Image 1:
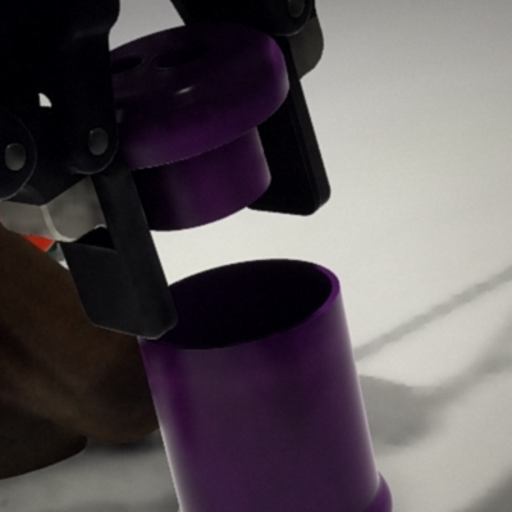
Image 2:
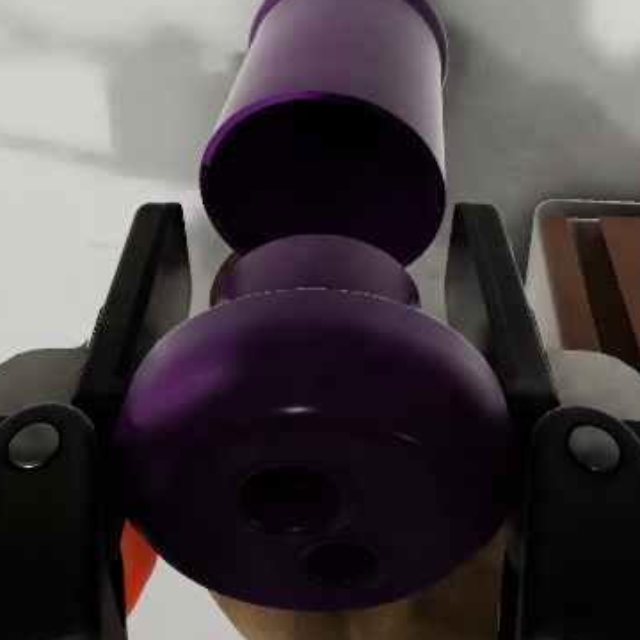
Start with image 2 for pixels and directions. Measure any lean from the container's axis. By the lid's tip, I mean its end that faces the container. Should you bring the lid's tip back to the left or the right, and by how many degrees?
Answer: The right, 6°
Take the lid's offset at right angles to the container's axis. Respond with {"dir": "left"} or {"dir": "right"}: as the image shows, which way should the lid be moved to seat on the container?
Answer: {"dir": "left"}
